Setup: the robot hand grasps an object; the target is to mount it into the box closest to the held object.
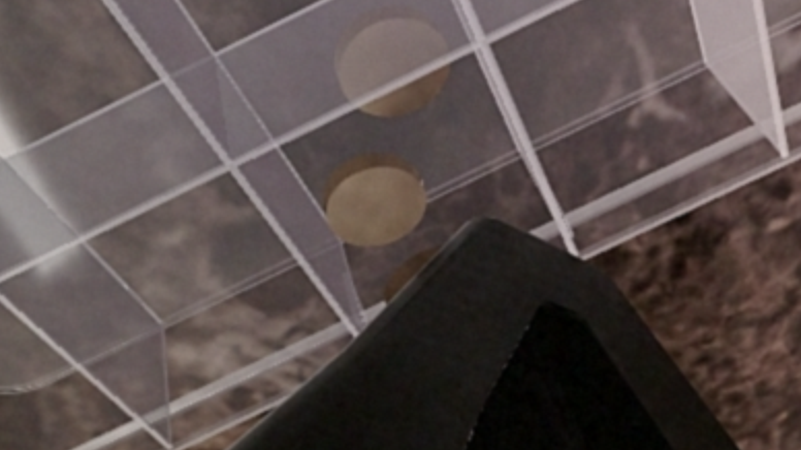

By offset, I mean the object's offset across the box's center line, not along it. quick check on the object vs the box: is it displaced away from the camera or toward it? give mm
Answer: away from the camera, 6.0 mm
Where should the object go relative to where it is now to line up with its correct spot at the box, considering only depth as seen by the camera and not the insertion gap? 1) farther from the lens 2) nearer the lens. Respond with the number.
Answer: 2
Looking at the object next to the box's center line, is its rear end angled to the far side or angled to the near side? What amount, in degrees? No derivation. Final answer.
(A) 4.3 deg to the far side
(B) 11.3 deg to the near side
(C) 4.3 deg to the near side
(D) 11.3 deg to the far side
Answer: A
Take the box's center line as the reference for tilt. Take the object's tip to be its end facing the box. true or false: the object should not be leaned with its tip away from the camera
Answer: false
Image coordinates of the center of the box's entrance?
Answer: [421, 216]
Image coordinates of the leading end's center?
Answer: [438, 274]
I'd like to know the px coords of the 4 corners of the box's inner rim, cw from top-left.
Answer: [237, 167], [481, 48], [572, 257], [373, 351]
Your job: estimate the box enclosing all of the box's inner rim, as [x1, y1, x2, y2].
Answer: [237, 48, 572, 351]
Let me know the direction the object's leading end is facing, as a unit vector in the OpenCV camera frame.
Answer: [-0.26, -0.69, 0.68]
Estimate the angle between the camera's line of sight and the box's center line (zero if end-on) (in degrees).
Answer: 42.4 deg
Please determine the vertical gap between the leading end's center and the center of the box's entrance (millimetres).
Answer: 2.5 mm
